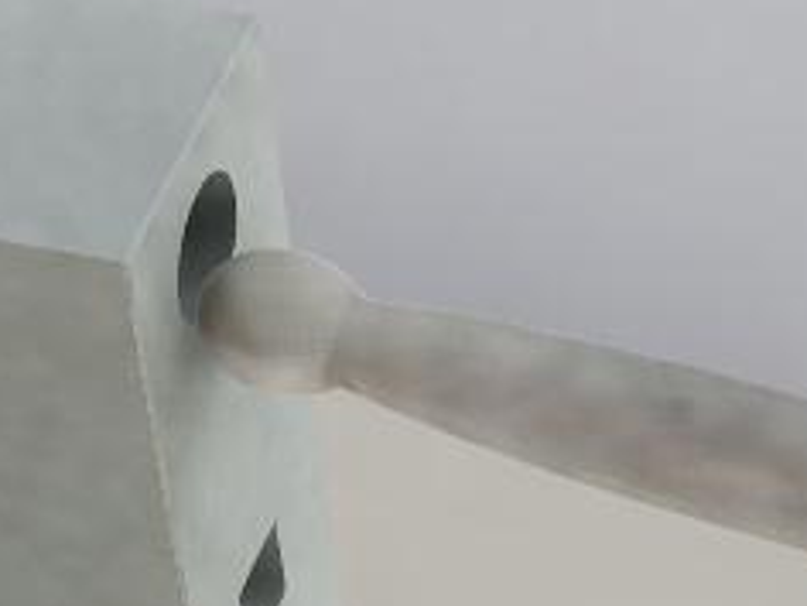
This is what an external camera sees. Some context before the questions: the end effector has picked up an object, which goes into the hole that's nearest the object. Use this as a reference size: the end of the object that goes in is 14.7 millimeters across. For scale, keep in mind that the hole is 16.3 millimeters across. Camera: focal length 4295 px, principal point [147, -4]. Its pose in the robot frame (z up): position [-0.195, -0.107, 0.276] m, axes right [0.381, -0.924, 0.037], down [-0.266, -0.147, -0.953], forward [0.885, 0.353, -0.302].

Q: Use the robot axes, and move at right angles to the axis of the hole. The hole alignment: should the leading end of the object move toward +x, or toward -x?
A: +x
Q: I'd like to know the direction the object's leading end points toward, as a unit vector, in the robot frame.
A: [0.10, 0.99, 0.06]
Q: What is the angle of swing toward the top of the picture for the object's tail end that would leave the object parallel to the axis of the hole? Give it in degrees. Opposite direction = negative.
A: 5
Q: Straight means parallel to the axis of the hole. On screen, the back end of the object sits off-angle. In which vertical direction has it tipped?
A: Down
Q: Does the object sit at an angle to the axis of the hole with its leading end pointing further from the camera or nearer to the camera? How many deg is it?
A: Further, 4°
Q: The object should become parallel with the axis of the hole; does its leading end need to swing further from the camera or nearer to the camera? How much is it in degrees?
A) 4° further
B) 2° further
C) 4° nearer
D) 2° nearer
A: C
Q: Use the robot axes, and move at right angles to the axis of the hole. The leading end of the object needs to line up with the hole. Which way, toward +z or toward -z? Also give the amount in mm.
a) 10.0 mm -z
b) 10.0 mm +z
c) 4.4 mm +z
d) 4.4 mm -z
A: c
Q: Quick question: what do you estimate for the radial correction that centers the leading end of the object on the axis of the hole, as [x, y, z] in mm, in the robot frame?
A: [2.6, 0.0, 4.4]
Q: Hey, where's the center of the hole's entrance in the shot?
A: [207, 249]
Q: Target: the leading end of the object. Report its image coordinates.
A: [201, 298]
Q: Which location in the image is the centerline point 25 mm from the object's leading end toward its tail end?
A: [424, 363]
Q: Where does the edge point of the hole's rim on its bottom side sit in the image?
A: [193, 328]
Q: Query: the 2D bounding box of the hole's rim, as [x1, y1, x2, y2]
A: [177, 169, 236, 328]
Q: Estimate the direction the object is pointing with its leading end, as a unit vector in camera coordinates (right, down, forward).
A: [-0.88, -0.23, 0.42]
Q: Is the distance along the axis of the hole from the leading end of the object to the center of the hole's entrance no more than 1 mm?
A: Yes
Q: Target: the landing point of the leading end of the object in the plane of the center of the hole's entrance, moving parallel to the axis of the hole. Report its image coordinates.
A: [196, 297]
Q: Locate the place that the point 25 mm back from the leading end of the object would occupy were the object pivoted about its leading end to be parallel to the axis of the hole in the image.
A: [435, 341]
